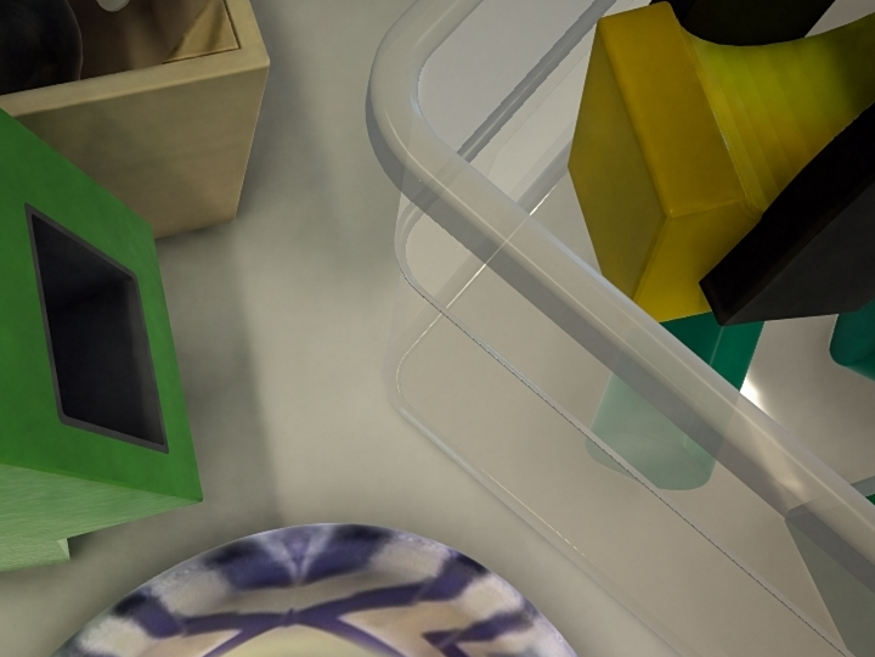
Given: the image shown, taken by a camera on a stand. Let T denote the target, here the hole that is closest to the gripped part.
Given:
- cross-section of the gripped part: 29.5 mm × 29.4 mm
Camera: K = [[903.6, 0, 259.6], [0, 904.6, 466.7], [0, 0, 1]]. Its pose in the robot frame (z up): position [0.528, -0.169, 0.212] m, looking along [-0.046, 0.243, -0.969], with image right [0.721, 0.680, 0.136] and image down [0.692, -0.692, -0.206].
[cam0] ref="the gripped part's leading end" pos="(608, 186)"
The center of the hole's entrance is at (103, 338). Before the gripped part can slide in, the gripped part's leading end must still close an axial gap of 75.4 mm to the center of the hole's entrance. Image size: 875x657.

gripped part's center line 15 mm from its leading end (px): (725, 158)
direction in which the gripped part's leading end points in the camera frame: [-0.97, 0.20, 0.13]
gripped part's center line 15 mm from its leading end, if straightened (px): (729, 145)
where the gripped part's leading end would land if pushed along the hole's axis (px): (117, 351)
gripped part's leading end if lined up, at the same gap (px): (605, 165)
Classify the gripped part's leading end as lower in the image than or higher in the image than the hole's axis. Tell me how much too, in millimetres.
lower, 2.7 mm
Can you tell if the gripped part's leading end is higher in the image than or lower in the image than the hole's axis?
lower
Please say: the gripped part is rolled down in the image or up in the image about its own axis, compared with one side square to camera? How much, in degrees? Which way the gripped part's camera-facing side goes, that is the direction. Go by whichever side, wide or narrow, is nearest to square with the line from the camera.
up, 32°
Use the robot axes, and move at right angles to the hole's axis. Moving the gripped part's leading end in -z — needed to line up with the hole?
no
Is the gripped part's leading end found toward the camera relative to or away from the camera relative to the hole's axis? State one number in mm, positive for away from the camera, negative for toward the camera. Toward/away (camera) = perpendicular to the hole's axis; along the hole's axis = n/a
3.5
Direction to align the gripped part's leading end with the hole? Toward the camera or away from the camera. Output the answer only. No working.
toward
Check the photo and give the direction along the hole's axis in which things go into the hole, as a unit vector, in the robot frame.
[-0.50, -0.72, -0.48]
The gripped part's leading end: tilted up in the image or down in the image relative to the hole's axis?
up
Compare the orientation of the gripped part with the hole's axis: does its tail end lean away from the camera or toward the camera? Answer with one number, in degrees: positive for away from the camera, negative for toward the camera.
10
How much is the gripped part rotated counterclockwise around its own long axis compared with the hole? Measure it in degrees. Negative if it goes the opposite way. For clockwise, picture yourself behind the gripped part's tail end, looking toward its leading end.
-9
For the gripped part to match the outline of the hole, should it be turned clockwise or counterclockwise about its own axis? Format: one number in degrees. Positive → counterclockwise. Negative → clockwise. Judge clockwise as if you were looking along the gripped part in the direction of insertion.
9
